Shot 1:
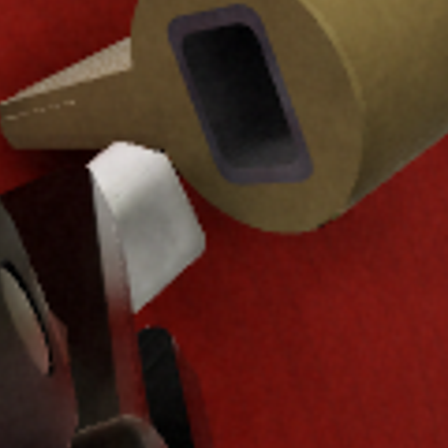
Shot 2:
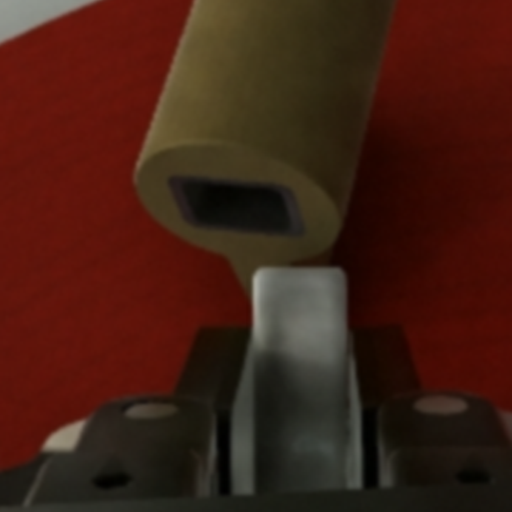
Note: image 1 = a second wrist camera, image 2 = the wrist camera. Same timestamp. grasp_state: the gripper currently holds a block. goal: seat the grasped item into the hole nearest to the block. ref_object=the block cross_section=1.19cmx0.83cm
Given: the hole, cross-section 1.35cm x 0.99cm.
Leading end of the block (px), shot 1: (166, 190)
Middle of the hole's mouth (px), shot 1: (238, 98)
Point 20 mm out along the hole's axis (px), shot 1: (76, 195)
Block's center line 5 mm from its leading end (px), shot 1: (129, 222)
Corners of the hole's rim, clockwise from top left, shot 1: (175, 35), (251, 20), (302, 164), (226, 169)
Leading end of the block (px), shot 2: (299, 276)
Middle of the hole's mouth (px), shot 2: (237, 206)
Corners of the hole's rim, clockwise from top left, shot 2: (178, 180), (281, 189), (294, 232), (196, 223)
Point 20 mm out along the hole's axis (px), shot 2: (196, 345)
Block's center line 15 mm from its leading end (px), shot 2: (299, 386)
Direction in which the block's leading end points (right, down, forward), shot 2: [-0.03, -0.87, 0.49]
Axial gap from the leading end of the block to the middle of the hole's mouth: 3.3 mm
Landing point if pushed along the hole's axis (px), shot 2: (304, 254)
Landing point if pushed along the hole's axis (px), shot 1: (189, 175)
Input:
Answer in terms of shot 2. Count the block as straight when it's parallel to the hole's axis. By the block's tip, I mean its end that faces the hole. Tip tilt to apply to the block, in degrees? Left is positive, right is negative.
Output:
-13°
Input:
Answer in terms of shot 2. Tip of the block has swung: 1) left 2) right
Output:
1
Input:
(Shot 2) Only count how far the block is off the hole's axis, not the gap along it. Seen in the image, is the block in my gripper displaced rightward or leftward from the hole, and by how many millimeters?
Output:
Rightward, 10.1 mm
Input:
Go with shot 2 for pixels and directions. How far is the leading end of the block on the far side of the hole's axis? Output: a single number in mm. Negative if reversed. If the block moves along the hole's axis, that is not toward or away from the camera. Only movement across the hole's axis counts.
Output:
7.5
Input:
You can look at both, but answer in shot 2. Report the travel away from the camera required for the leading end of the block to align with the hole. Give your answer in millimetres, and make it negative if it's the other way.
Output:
-7.5
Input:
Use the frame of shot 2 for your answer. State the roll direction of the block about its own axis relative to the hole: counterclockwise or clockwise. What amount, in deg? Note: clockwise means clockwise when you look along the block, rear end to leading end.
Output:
11° clockwise
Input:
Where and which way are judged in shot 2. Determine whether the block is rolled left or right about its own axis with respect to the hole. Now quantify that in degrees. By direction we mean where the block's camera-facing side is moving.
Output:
11° right
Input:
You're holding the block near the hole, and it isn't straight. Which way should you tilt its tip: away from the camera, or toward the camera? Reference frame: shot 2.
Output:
away
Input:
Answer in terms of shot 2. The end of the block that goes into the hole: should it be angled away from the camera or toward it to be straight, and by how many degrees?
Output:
Away from the camera, 5°
